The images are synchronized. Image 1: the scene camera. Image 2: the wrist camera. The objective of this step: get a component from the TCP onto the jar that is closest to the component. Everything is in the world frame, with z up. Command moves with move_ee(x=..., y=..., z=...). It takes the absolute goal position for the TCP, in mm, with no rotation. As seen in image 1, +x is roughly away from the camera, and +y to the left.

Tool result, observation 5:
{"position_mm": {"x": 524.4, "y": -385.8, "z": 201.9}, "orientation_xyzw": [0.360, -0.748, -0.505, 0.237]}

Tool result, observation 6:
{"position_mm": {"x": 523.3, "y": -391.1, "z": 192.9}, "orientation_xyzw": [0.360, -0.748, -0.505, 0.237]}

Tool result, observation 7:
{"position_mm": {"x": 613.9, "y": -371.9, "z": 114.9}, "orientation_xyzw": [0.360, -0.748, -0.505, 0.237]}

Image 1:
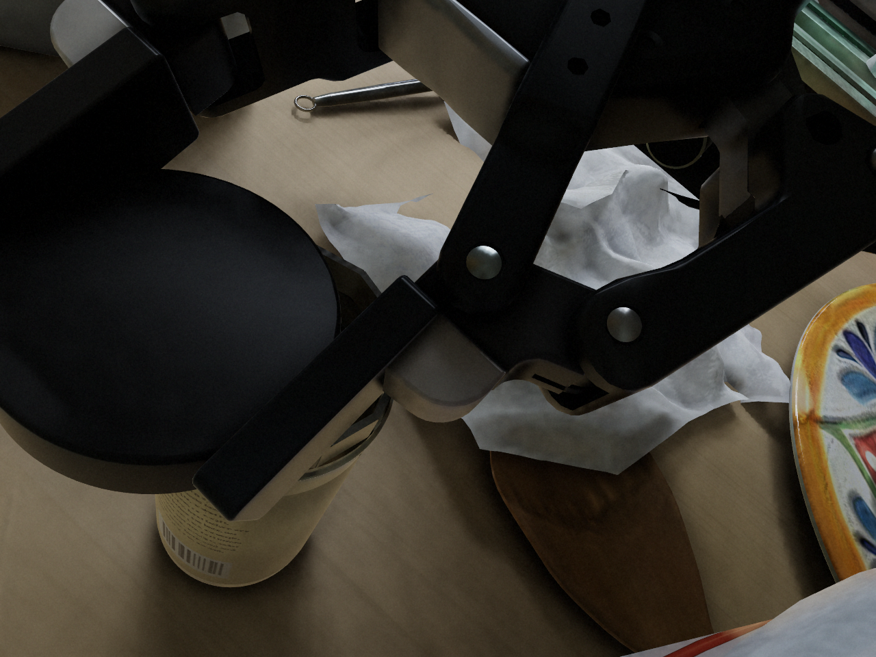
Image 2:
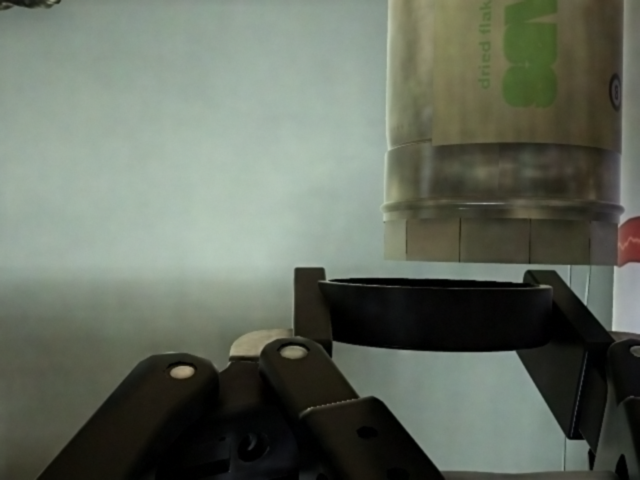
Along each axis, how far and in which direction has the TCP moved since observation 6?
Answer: {"x": 90.6, "y": 19.2, "z": -78.0}
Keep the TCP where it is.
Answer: move_ee(x=613.9, y=-371.9, z=114.9)
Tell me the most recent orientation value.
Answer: [0.360, -0.748, -0.505, 0.237]
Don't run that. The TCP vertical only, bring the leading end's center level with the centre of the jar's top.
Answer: move_ee(x=613.9, y=-371.9, z=110.1)
